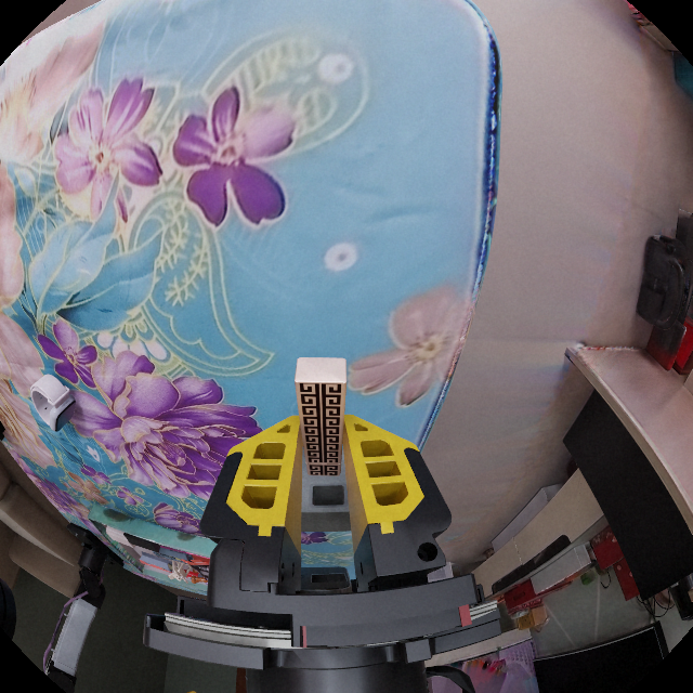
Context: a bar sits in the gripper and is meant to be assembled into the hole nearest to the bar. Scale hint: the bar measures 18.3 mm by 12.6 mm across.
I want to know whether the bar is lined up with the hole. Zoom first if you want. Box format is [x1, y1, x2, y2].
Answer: [190, 370, 400, 580]
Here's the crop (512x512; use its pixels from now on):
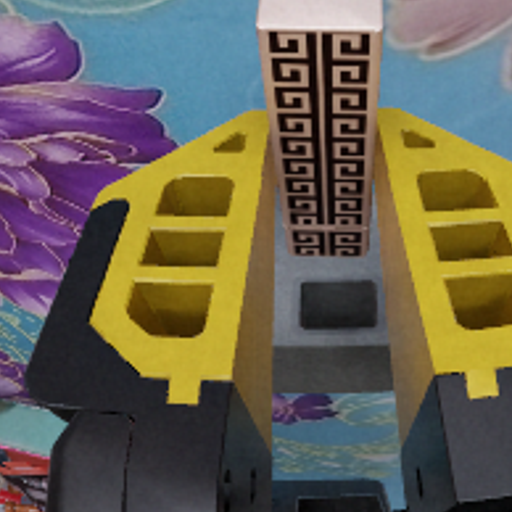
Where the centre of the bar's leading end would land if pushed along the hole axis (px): (333, 326)
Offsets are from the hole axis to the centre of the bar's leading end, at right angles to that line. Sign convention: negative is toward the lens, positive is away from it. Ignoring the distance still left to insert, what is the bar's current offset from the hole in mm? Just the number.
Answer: -7
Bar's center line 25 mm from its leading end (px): (325, 183)
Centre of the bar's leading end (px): (327, 235)
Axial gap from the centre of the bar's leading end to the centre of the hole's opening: 45 mm
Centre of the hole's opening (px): (338, 304)
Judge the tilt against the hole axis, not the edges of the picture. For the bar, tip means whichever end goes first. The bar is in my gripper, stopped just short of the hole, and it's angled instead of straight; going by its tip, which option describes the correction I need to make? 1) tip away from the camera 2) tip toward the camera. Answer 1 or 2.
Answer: 2
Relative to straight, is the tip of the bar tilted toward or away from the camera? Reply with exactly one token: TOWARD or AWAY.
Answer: AWAY
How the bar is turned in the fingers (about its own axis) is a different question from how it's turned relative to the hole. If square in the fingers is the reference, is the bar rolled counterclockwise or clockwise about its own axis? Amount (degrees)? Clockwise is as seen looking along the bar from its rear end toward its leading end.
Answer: 3.0° clockwise
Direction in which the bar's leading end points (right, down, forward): [-0.04, 0.74, 0.67]
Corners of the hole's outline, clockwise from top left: (300, 281), (375, 280), (378, 328), (299, 329)
